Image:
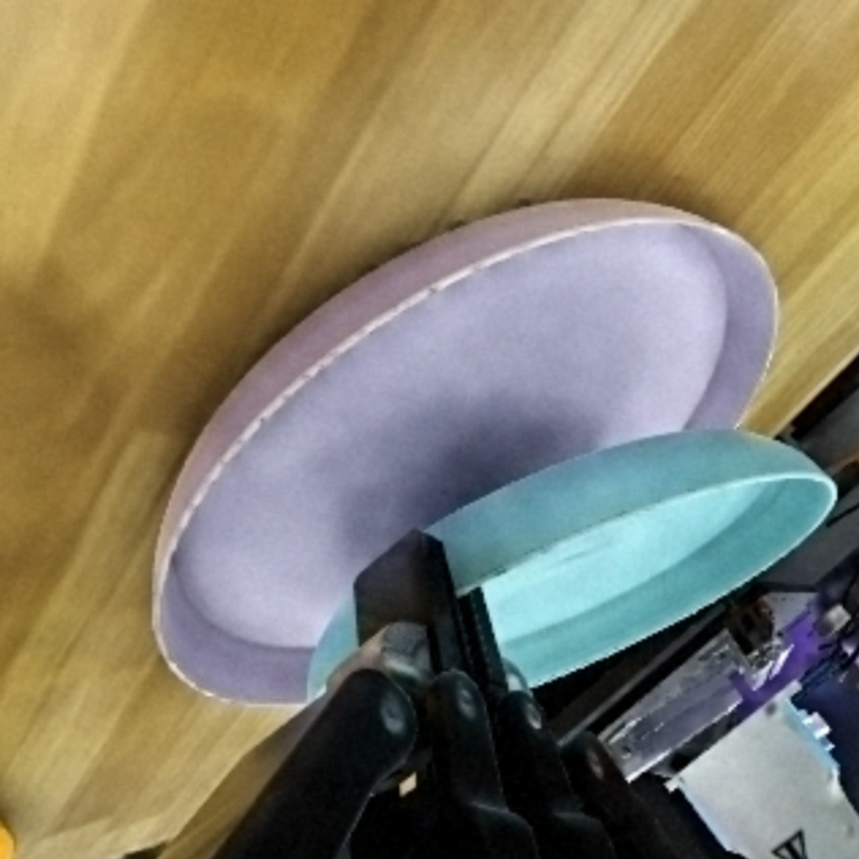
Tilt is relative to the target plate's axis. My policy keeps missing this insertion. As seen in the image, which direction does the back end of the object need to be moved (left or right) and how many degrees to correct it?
Right, 12 degrees
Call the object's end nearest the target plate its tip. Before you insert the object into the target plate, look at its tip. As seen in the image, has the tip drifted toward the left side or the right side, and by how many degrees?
The right side, 12 degrees
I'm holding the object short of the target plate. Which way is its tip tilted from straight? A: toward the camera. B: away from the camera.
A
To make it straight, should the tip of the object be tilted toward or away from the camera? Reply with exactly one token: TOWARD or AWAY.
AWAY
